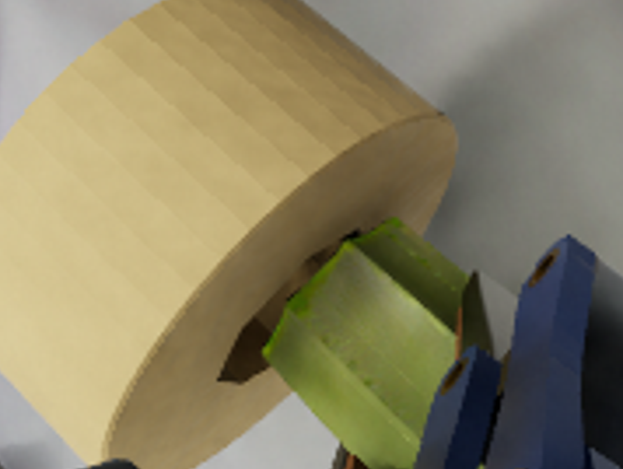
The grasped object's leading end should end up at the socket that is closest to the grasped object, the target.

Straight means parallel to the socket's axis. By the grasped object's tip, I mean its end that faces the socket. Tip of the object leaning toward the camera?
No

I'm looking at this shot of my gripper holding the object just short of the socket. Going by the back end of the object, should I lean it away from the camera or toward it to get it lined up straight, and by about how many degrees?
Away from the camera, 3°

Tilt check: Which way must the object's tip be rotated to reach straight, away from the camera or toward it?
The tip must be rotated 3° toward the camera.

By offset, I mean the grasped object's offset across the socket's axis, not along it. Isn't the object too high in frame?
Yes
